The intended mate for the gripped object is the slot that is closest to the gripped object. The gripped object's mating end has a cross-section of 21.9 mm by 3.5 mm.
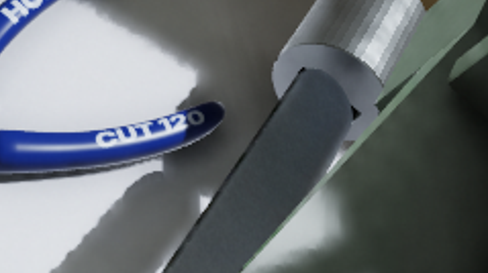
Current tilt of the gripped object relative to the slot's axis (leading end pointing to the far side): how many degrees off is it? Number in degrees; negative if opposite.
9
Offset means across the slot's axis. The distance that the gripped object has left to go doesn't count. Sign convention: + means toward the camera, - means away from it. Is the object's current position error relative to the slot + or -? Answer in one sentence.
The error is +.
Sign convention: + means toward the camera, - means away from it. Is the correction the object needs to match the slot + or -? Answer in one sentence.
The correction is -.
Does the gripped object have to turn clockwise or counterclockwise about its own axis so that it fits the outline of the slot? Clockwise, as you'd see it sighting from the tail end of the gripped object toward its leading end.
counterclockwise
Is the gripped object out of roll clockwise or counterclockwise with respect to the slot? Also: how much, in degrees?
clockwise, 10°
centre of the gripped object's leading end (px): (334, 84)
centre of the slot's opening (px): (328, 93)
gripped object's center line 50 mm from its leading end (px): (273, 184)
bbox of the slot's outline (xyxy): [295, 66, 362, 121]
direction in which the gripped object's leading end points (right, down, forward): [0.40, -0.45, 0.80]
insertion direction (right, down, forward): [0.44, -0.56, 0.70]
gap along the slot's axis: 4 mm
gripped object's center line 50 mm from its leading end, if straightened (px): (264, 203)
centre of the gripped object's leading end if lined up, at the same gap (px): (324, 101)
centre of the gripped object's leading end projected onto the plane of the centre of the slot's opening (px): (338, 77)
